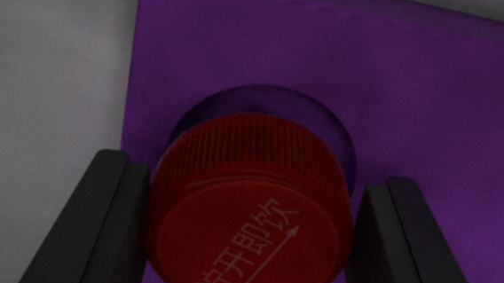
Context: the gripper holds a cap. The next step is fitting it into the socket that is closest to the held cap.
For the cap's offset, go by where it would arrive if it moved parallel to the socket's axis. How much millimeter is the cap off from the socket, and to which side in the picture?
1.6 mm to the left
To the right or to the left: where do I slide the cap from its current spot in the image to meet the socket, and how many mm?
To the right, 1.6 mm
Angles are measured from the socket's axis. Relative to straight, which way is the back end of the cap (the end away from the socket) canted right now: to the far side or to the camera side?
Far side
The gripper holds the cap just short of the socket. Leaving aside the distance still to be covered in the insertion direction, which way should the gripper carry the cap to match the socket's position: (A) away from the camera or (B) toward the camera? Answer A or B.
A
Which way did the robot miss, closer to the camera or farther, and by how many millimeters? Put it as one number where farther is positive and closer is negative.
-4.4 mm
